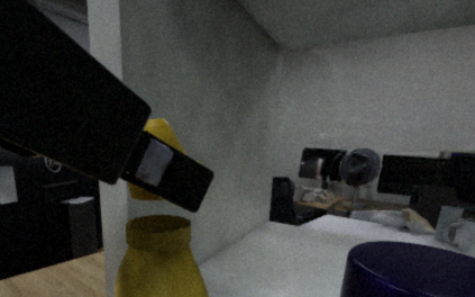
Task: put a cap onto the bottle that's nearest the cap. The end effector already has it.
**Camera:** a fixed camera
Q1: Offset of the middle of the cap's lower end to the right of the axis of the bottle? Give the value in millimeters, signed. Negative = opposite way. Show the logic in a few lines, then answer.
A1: Lower end at (168, 189), bottle at (159, 222)
Gap along the axis ≈ 16.0 mm
Pushed straight on, it lands at (168, 218)
Its miss has a component of 9.0 px right
Scale that way ≈ 1.94 px/mm
Offset = 9.0 / 1.94 = 4.6 mm
=> 4.6
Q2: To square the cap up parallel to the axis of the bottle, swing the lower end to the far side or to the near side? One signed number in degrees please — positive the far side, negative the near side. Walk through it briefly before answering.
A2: If it were straight, the cap would be seen about 81° from end-on
It's seen about 76° from end-on
Its top leans 81 - 76 = 5° to the near side, so its lower end points to the far side
=> -5
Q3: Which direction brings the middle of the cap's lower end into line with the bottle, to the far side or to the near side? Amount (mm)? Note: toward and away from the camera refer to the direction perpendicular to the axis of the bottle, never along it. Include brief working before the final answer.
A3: Lower end at (168, 189), bottle at (159, 222)
Gap along the axis ≈ 16.0 mm
Pushed straight on, it lands at (168, 218)
Its miss has a component of 3.8 px to the far side
Scale that way ≈ 0.51 px/mm
Offset = 3.8 / 0.51 = 7.5 mm
=> Near side, 7.5 mm
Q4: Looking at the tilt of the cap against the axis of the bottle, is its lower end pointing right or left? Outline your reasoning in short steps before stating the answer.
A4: Lower end at (168, 189)
30 mm back along its center line: (158, 130)
If it were straight, that would be at (167, 129)
The difference has a component of 9.8 px left
At about 2.07 px/mm, that's 9.8 / 2.07 = 4.7 mm
Its top leans asin(4.7 / 30) = 9° that way, so its lower end points right
=> Right
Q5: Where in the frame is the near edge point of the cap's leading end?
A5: (169, 199)
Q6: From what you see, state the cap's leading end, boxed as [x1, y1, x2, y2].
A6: [130, 180, 204, 201]
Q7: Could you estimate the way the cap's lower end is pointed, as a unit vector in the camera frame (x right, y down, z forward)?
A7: [0.10, 0.94, 0.34]
